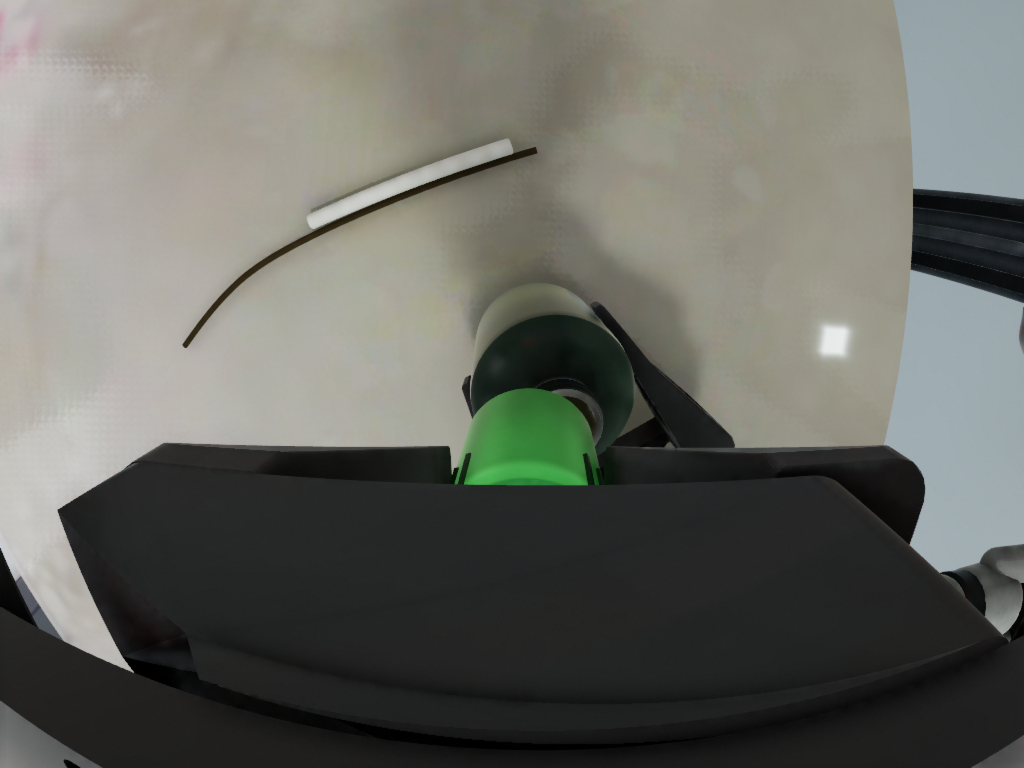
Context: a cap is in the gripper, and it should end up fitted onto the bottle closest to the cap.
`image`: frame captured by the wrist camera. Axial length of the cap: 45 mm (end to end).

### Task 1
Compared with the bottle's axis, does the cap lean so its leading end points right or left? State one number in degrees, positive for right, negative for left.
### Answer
4.6
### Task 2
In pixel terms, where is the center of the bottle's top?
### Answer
(564, 428)
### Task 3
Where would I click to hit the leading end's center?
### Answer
(529, 447)
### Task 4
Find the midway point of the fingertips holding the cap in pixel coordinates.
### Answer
(527, 473)
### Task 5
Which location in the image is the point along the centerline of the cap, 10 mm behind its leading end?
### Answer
(528, 464)
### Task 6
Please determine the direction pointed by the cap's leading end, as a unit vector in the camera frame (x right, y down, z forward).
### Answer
[0.05, -0.34, 0.94]
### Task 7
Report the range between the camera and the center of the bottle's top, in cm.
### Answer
15.4 cm
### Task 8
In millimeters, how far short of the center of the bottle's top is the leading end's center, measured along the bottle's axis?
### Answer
12.3 mm
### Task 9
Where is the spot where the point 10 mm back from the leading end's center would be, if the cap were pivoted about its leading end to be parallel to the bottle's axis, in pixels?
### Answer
(531, 464)
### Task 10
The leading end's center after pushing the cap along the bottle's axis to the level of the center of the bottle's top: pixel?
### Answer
(526, 429)
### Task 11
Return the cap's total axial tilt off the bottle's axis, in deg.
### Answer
4.7°
